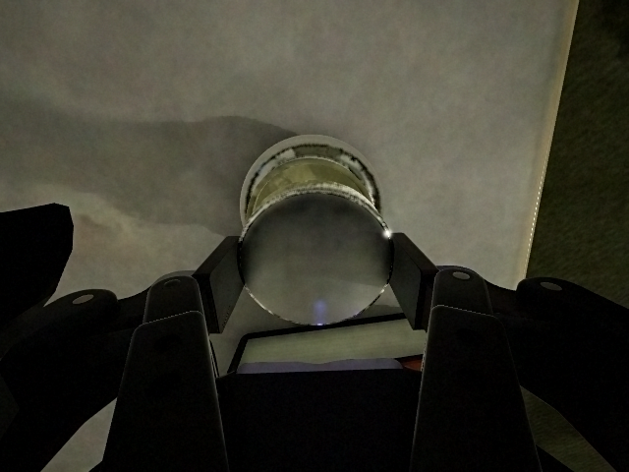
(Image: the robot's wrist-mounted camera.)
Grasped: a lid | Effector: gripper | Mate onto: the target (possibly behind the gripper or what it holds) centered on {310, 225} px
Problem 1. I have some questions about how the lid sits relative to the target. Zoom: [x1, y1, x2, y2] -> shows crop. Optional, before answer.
[180, 130, 430, 380]
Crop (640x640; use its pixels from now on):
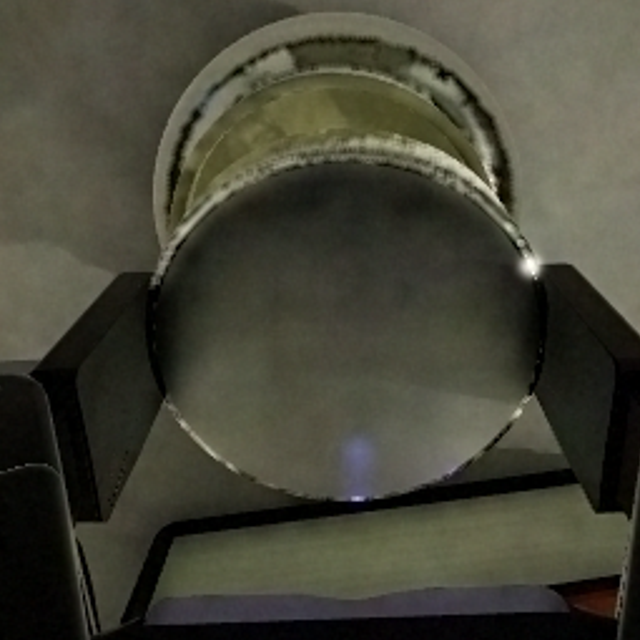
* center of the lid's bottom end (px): (346, 309)
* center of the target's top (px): (333, 246)
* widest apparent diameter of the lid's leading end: 367 px
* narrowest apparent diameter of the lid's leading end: 326 px
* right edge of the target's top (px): (499, 258)
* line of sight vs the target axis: 18 deg
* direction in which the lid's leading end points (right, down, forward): [0.00, -0.42, 0.91]
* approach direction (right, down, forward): [0.02, -0.34, 0.94]
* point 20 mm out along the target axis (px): (329, 285)
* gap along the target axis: 10.7 mm
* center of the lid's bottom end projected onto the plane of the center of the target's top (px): (347, 287)
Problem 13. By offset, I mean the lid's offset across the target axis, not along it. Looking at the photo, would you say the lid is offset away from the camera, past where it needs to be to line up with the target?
Yes
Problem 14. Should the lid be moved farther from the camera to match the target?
No
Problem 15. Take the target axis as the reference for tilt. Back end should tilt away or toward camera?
toward
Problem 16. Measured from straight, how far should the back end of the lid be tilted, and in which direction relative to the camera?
5°, toward the camera
